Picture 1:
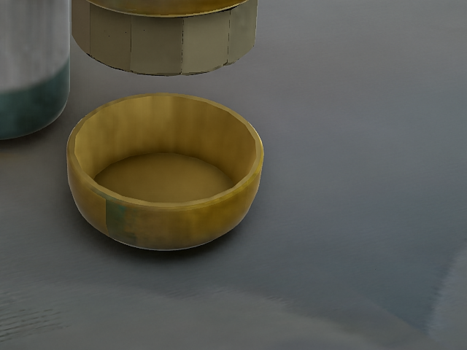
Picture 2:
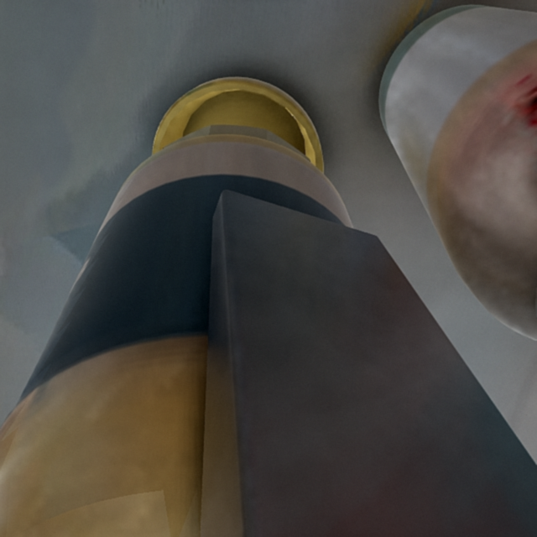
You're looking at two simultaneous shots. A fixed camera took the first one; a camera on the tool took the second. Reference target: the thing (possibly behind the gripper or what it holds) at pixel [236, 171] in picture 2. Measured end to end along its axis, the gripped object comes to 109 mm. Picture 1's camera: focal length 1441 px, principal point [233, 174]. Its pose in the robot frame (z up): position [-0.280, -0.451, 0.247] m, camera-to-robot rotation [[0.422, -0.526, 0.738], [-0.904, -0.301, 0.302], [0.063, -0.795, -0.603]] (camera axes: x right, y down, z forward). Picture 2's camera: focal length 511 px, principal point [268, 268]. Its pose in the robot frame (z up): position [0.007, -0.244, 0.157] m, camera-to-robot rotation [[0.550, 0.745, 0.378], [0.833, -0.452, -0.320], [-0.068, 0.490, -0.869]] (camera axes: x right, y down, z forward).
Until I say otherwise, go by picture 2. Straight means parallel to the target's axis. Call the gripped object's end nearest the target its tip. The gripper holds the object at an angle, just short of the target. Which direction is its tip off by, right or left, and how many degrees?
Left, 7 degrees
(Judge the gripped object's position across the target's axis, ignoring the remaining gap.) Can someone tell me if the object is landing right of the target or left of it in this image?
It's landing right of it.
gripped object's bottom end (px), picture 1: [165, 37]
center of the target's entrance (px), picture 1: [165, 147]
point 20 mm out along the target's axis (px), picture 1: [168, 93]
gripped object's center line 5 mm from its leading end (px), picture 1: [165, 21]
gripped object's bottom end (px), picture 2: [233, 215]
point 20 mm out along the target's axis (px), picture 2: [229, 192]
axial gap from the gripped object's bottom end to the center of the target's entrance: 37.7 mm
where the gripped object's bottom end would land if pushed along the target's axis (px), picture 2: [246, 172]
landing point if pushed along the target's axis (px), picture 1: [160, 140]
